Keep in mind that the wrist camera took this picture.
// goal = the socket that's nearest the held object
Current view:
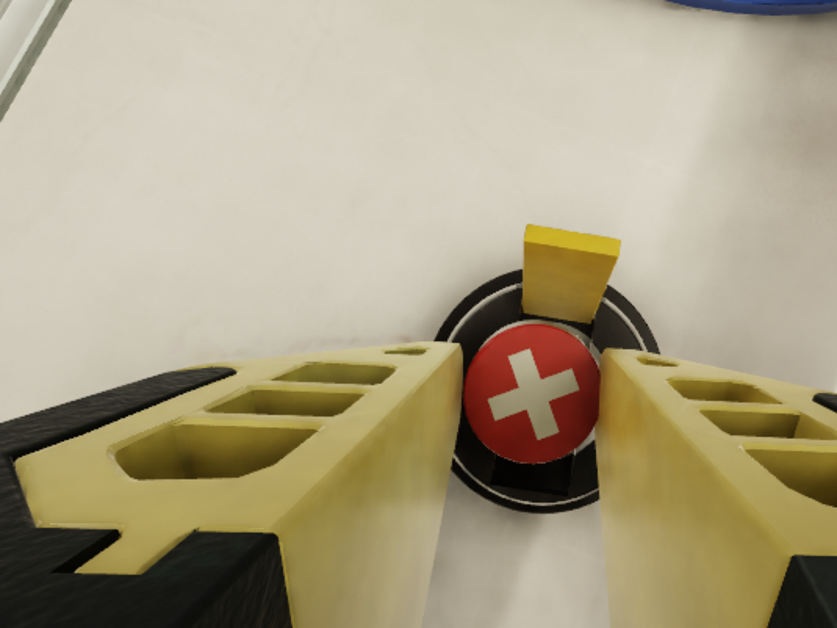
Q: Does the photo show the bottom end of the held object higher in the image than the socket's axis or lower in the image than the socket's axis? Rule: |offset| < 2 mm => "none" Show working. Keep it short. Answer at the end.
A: Leading end at [533, 383], socket at [544, 401]
Gap along the axis ≈ 12.2 mm
Pushed straight in, it lands at [534, 379]
Its miss has a component of 21.8 px toward the top of the picture
Scale that way ≈ 5.3 px/mm
Offset = 21.8 / 5.3 = 4.1 mm
Answer: higher

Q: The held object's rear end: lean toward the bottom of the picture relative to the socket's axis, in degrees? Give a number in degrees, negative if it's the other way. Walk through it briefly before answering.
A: Leading end at [533, 383]
10 mm back along its center line: [533, 397]
If it were straight, that would be at [532, 388]
The difference has a component of 9.3 px toward the bottom of the picture
At about 6.67 px/mm, that's 9.3 / 6.67 = 1.4 mm
Its rear end leans asin(1.4 / 10) = 8° that way, so its leading end points toward the top of the picture
Answer: +8

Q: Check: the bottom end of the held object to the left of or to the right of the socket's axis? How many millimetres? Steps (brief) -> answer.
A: Leading end at [533, 383], socket at [544, 401]
Gap along the axis ≈ 12.2 mm
Pushed straight in, it lands at [534, 379]
Its miss has a component of 9.4 px to the left
Scale that way ≈ 5.19 px/mm
Offset = 9.4 / 5.19 = 1.8 mm
Answer: 1.8 mm left
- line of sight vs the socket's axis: 6°
